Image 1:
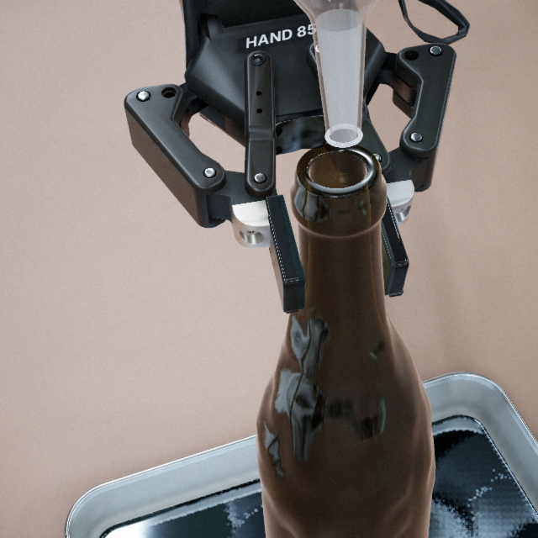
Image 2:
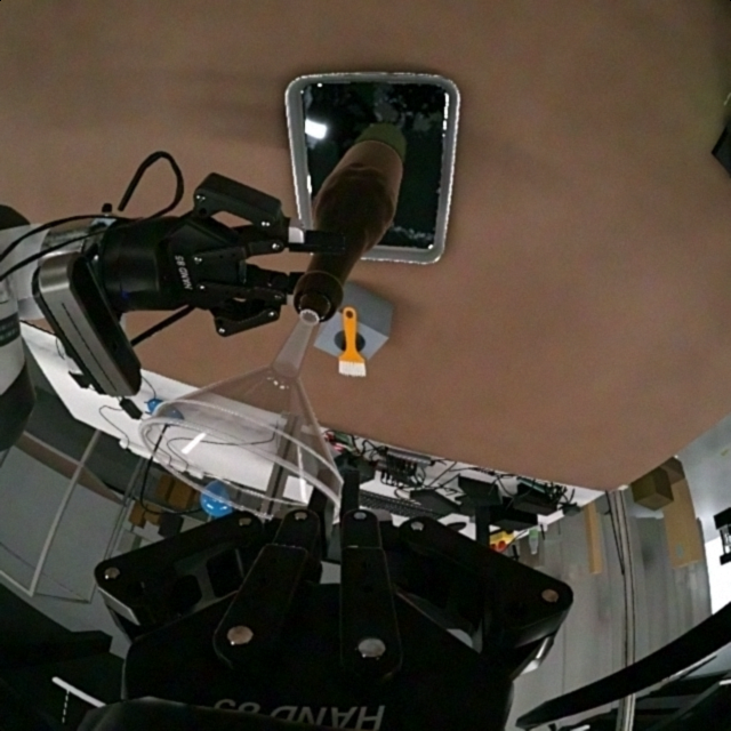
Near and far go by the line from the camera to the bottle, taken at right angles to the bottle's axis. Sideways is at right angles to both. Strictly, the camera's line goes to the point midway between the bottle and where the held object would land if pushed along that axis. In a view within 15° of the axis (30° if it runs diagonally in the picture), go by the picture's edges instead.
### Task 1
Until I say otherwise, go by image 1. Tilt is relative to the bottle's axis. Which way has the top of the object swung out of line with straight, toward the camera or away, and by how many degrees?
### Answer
Away from the camera, 4°
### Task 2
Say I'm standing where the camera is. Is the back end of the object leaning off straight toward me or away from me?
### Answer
Away
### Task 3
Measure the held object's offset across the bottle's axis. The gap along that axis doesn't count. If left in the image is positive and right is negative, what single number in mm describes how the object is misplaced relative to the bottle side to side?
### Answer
-2.2 mm
